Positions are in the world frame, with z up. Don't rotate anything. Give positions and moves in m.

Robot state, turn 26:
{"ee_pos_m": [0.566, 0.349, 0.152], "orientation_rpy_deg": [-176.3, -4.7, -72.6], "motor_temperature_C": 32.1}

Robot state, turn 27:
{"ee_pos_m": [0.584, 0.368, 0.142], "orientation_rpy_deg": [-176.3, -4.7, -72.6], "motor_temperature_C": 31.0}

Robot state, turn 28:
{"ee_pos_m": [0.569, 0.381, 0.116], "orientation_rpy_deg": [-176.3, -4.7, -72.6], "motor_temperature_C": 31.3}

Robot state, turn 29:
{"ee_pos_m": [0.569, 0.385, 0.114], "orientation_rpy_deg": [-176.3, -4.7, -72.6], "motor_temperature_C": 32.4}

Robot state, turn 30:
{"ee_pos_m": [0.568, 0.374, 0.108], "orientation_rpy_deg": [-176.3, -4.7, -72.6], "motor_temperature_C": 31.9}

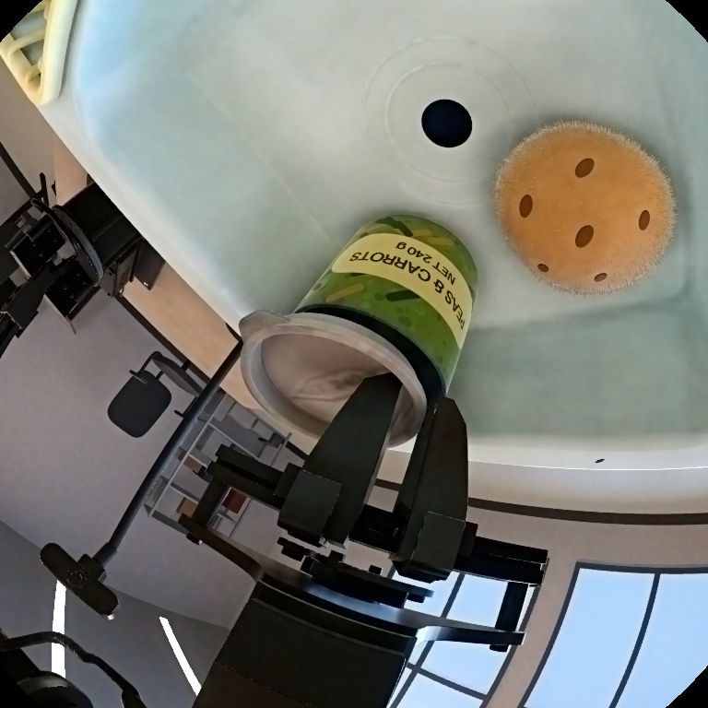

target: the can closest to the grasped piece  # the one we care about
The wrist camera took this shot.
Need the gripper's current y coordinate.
0.374 m

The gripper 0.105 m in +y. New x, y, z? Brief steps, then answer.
Now at [0.568, 0.374, 0.108]
Move by [0.000, 0.105, 0.000]
x: 0.568 + 0.000 = 0.568
y: 0.374 + 0.105 = 0.479
z: 0.108 + 0.000 = 0.108
Answer: [0.568, 0.479, 0.108]

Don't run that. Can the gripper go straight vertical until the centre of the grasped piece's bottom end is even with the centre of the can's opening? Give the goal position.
[0.568, 0.374, 0.098]
